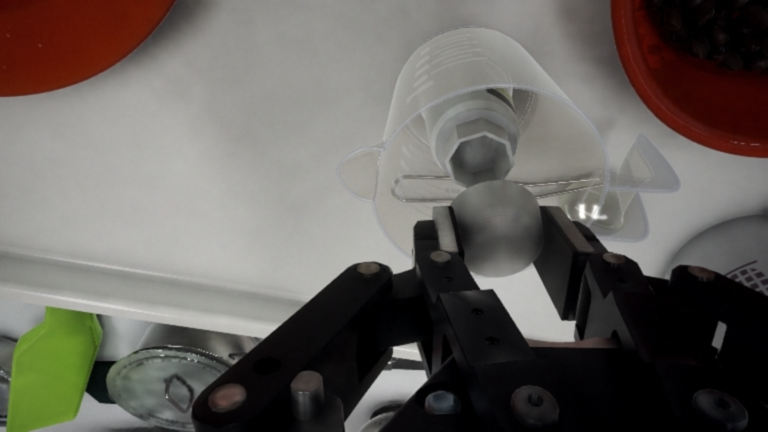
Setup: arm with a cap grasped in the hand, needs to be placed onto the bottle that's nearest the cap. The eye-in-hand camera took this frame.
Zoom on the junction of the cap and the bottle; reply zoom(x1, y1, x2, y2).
zoom(400, 90, 610, 300)
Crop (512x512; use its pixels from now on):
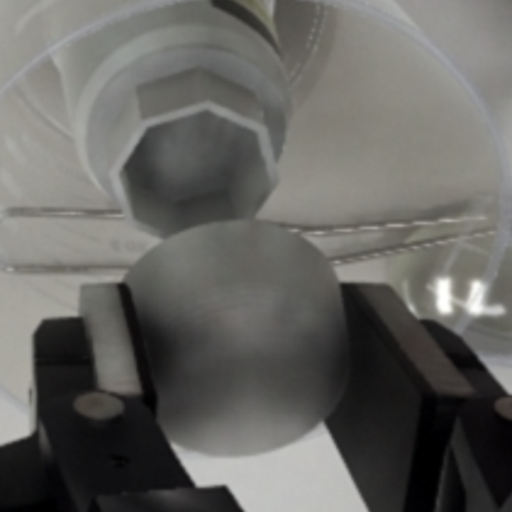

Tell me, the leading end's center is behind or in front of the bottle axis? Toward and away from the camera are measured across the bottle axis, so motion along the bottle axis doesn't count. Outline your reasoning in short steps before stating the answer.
Leading end at (224, 315), bottle at (194, 177)
Gap along the axis ≈ 26.3 mm
Pushed straight on, it lands at (201, 213)
Its miss has a component of 36.5 px away from the viewer
Scale that way ≈ 5.33 px/mm
Offset = 36.5 / 5.33 = 6.8 mm
Final answer: behind

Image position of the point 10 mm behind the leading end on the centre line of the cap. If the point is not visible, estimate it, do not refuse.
(235, 361)

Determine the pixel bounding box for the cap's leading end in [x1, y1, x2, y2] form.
[110, 220, 341, 400]

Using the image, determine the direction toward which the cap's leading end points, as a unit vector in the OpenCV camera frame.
[0.03, -0.61, 0.79]
